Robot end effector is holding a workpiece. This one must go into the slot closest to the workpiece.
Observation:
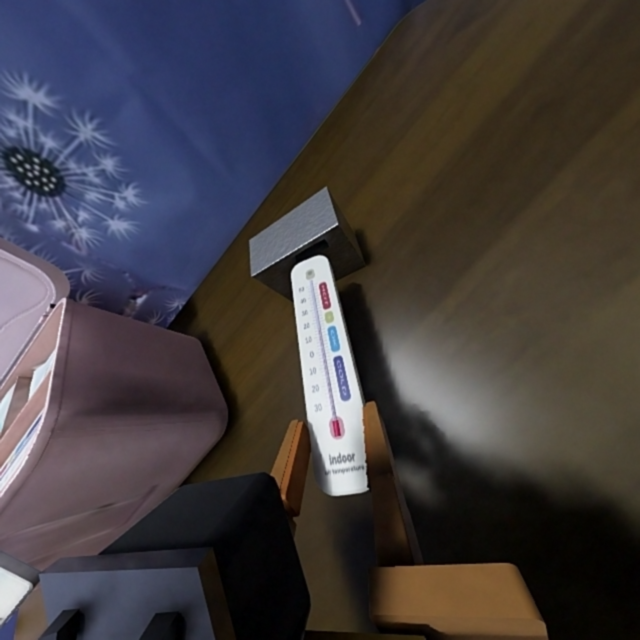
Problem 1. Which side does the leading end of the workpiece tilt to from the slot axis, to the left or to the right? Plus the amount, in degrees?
1 deg right
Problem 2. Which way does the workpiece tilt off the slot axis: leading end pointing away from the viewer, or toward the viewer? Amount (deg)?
4 deg away
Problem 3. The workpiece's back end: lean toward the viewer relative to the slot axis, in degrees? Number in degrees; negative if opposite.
4
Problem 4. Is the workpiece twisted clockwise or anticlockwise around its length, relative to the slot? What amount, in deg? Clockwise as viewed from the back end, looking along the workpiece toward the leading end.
10 deg clockwise
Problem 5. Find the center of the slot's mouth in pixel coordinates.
(309, 252)
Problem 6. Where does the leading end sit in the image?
(309, 262)
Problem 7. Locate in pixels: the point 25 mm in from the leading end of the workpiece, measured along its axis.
(314, 287)
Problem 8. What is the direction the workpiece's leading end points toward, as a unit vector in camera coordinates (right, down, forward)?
[-0.15, -0.85, 0.51]
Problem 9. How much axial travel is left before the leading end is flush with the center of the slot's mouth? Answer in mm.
10 mm
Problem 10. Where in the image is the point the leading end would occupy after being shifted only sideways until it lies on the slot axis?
(311, 262)
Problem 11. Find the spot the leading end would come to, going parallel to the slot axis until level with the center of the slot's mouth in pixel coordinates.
(307, 252)
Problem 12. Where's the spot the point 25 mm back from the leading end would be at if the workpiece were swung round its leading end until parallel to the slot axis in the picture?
(314, 288)
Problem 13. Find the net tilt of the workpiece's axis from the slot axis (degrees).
4
